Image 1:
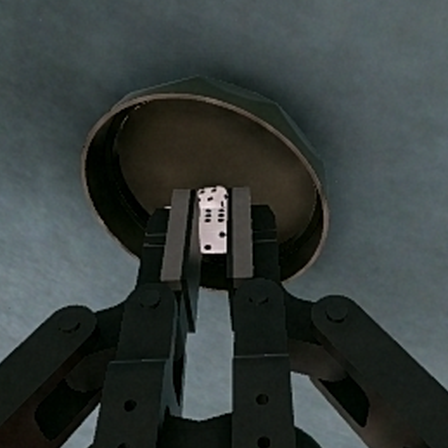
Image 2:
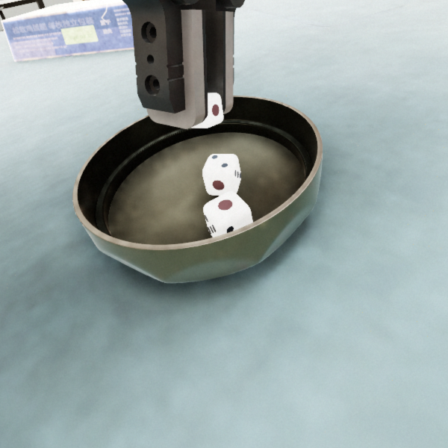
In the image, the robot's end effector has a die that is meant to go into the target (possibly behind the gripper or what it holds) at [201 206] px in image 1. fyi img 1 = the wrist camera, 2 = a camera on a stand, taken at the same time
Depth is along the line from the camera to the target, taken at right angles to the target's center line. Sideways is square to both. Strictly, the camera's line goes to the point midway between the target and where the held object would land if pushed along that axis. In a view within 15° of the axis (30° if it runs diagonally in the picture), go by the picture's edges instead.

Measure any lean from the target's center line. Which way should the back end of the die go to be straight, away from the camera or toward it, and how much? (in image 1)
Away from the camera, 13 degrees.
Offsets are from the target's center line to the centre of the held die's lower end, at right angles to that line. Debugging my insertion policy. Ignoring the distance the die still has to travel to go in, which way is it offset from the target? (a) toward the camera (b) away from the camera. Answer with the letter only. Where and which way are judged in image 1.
a
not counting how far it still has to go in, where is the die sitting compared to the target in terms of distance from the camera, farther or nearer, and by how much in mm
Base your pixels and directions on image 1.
nearer, 2.5 mm
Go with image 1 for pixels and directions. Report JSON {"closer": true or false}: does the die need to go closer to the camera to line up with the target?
{"closer": false}
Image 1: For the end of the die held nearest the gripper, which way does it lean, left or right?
right
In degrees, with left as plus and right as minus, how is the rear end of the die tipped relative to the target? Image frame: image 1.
-11°
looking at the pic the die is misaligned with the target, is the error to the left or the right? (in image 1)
to the right
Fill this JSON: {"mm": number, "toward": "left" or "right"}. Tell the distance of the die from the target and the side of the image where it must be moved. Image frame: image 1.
{"mm": 6.0, "toward": "left"}
